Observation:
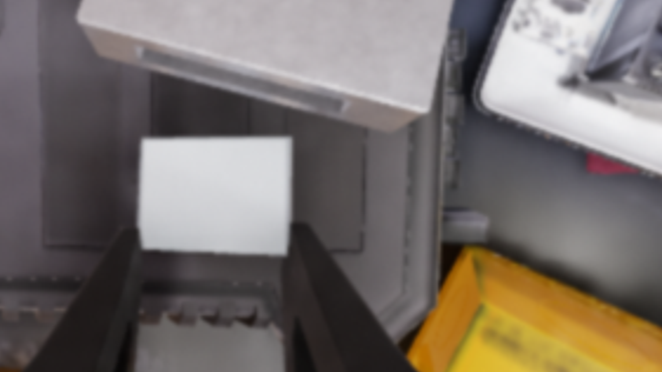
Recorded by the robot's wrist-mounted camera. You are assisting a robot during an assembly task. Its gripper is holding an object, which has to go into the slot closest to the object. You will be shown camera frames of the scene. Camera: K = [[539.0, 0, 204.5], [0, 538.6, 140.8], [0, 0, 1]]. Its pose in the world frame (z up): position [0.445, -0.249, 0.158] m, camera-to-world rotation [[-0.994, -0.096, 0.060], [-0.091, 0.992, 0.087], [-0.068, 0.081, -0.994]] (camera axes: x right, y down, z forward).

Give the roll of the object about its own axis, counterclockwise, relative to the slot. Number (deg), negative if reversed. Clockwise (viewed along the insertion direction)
13

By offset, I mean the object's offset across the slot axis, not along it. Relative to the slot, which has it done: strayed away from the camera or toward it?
away

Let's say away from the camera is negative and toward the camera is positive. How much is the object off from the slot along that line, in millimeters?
-21 mm

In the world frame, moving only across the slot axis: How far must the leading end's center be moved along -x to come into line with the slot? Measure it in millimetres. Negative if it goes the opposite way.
3

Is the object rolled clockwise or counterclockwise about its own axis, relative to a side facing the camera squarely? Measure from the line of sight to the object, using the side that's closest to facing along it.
counterclockwise

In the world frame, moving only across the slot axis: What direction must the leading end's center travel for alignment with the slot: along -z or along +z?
+z

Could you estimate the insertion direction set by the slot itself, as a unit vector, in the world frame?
[-0.17, -0.95, -0.26]

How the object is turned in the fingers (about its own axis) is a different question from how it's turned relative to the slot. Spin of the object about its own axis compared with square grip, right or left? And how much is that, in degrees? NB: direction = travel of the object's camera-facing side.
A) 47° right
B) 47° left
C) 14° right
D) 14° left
D

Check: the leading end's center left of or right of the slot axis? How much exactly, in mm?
left, 2 mm

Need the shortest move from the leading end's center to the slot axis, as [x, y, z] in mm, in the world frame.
[-2.8, -5.0, 20.1]

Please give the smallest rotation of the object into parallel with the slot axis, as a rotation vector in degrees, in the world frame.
[2, 3, -14]

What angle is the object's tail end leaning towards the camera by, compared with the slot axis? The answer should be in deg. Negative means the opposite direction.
-1

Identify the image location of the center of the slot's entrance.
(240, 80)

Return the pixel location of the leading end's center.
(214, 138)

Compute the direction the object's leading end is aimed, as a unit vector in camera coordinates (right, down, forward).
[0.03, -0.99, 0.14]

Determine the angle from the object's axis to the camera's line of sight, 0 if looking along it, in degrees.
82°

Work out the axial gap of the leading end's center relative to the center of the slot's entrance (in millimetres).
6 mm

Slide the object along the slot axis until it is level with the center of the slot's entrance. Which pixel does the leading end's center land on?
(222, 109)

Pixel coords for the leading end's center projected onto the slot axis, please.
(230, 117)
